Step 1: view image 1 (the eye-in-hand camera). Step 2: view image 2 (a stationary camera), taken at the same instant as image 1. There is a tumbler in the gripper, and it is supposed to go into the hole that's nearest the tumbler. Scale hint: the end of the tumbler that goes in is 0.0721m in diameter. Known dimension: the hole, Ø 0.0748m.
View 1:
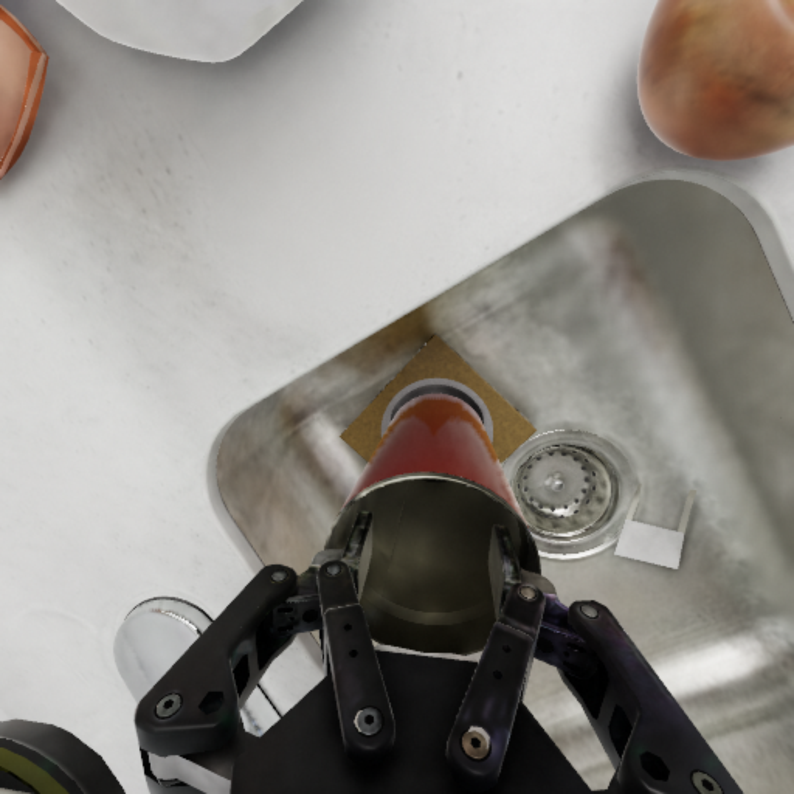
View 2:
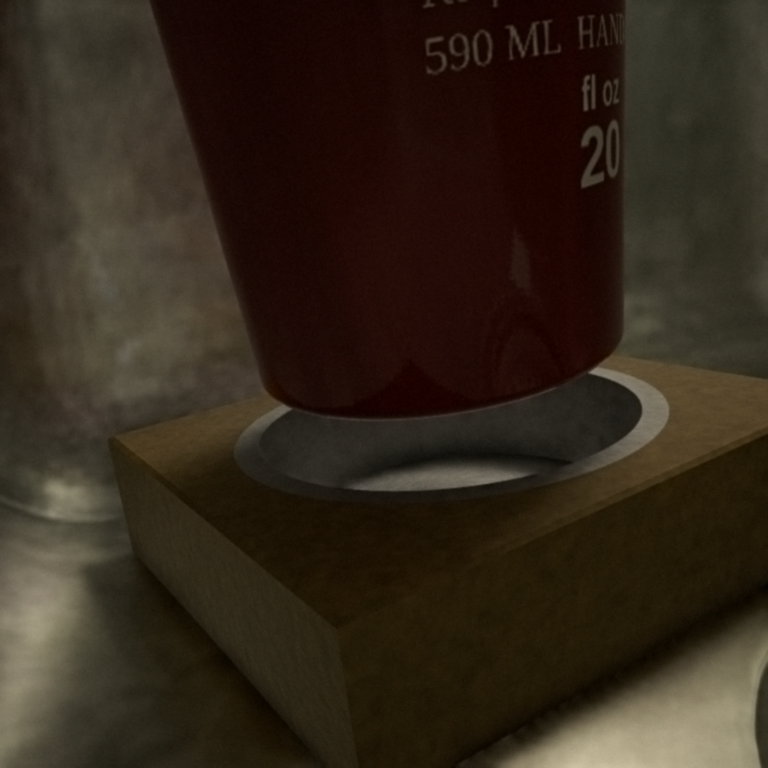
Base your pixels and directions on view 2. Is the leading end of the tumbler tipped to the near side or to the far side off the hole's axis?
far side

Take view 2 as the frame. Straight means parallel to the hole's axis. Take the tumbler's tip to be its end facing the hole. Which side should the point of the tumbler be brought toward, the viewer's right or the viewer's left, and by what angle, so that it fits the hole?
The viewer's left, 2°

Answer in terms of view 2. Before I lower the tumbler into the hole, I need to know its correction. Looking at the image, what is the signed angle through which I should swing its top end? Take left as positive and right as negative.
-2°

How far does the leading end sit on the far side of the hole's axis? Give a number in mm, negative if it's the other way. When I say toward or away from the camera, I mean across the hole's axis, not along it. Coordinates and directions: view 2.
0
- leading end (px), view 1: (436, 438)
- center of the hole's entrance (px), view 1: (436, 433)
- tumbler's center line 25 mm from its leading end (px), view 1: (435, 453)
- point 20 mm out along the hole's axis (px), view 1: (436, 441)
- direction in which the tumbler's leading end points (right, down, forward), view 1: [0.11, -0.29, 0.95]
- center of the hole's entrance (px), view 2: (445, 415)
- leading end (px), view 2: (439, 353)
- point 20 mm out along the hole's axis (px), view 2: (434, 317)
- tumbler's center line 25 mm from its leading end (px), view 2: (420, 225)
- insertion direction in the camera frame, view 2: [0.12, 0.96, 0.26]
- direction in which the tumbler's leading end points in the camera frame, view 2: [0.16, 0.93, 0.33]
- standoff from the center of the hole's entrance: 13 mm
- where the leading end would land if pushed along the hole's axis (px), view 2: (446, 415)
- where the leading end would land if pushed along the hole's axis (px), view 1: (436, 433)
